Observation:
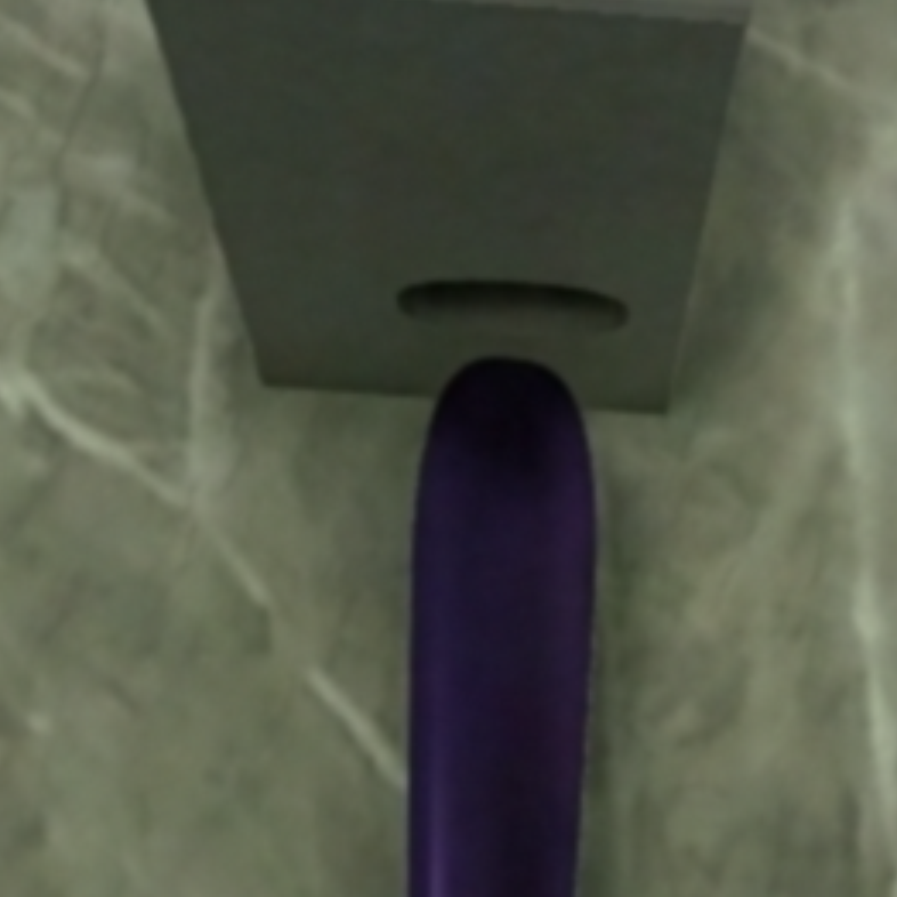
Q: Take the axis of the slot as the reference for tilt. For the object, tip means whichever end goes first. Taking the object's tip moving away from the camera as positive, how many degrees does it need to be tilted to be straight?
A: -2°
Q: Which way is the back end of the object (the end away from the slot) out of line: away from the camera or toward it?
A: Toward it
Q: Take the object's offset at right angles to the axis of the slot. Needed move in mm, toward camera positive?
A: -4.5 mm
